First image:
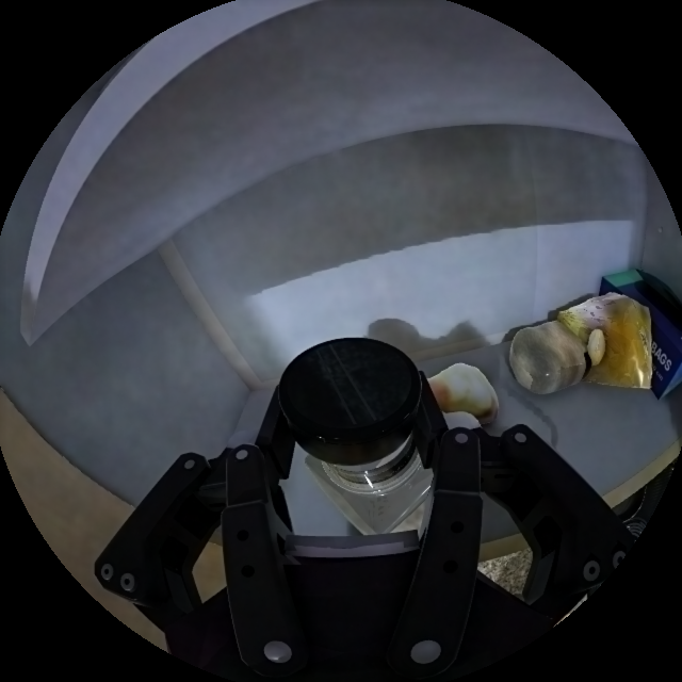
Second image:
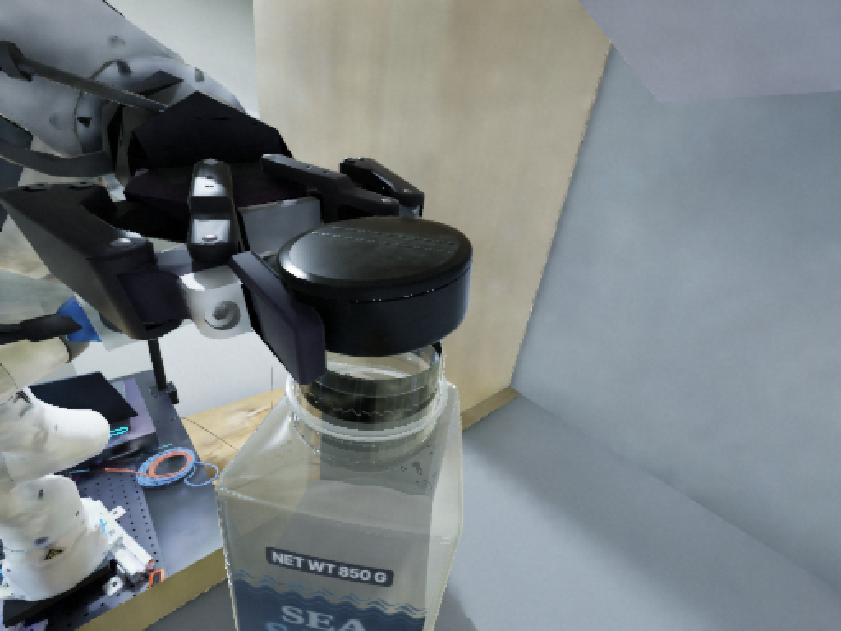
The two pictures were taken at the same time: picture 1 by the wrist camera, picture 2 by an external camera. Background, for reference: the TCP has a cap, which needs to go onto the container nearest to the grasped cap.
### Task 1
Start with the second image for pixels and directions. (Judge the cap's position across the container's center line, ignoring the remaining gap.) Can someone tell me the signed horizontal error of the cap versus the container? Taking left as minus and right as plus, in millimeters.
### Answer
+1 mm
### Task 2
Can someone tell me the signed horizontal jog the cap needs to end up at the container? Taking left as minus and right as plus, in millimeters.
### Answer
-1 mm
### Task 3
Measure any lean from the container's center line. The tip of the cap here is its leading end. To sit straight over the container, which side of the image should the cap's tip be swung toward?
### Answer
Left
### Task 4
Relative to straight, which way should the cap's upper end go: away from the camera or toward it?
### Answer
Its upper end should go away from the camera.
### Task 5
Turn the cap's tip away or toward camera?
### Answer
toward
